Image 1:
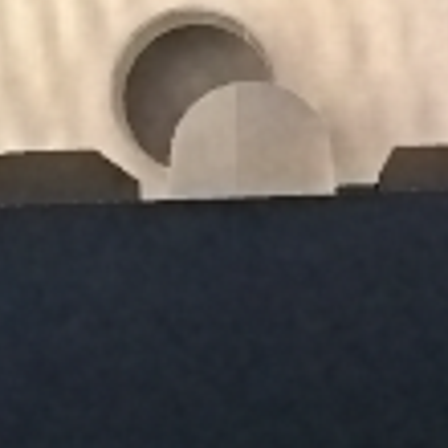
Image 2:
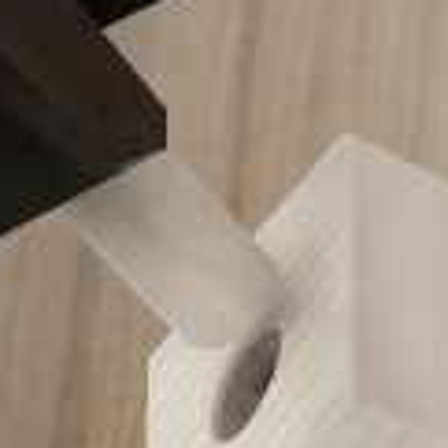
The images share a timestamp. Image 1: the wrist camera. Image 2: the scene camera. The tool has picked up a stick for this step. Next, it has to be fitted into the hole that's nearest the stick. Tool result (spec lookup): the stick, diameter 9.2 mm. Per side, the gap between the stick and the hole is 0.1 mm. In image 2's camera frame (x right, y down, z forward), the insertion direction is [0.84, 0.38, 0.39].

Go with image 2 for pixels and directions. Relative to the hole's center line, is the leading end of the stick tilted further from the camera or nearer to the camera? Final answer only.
further
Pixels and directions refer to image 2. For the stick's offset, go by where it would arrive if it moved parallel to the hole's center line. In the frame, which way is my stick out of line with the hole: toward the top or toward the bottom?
top
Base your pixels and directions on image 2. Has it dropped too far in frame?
No
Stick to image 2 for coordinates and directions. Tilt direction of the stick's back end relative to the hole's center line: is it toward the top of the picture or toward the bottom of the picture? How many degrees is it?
16.5 degrees up
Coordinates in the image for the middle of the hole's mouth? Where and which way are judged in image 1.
(194, 91)
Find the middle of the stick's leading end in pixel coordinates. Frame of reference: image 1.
(251, 154)
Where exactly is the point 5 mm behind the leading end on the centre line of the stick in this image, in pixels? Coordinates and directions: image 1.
(250, 186)
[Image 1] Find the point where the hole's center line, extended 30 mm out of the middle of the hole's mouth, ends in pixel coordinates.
(176, 65)
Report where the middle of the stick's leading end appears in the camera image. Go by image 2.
(232, 303)
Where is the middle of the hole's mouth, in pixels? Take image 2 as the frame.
(242, 381)
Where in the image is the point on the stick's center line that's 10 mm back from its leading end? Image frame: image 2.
(155, 224)
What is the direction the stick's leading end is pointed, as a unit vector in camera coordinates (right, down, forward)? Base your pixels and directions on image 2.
[0.58, 0.56, 0.59]
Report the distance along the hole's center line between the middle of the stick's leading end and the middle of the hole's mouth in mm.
3 mm
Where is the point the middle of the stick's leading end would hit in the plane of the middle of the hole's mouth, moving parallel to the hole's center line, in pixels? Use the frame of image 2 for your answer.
(270, 321)
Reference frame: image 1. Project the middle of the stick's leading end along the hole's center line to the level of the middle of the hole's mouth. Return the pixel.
(251, 155)
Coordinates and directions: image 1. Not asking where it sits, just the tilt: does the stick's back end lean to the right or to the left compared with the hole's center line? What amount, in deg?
0.2 degrees right
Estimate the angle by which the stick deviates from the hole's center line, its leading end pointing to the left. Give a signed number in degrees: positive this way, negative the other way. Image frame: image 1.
0.2
